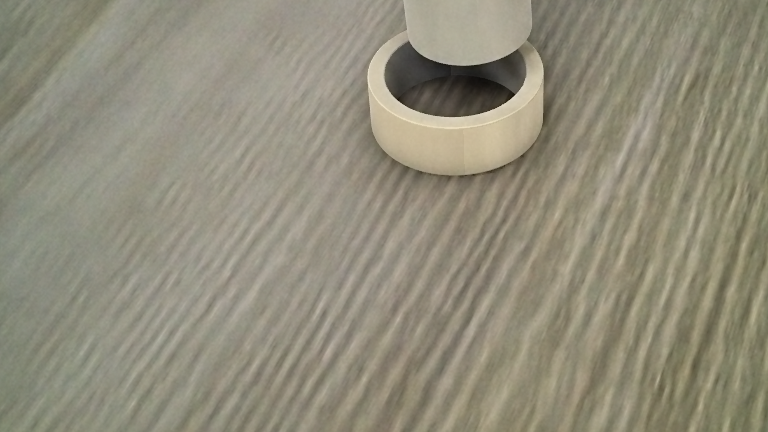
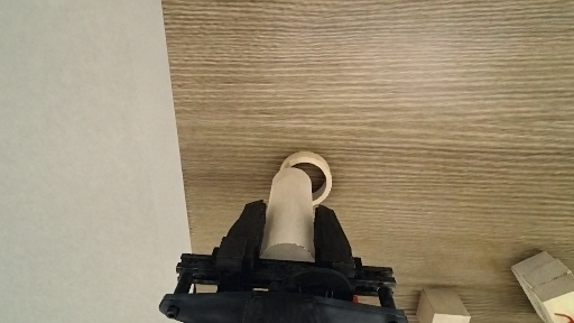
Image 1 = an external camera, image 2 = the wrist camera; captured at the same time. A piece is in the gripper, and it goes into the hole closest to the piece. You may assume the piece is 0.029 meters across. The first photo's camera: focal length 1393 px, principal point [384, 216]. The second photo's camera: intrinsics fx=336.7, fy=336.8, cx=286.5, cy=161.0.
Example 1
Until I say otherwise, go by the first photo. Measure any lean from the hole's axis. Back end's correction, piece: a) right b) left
a

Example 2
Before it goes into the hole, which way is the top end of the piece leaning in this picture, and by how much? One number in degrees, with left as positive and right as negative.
3°

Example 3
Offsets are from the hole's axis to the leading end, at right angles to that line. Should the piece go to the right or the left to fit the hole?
It should go to the left.

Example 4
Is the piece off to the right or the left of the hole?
It's off to the right.

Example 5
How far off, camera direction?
8.9 mm too far from the camera.

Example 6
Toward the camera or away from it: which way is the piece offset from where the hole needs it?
Away
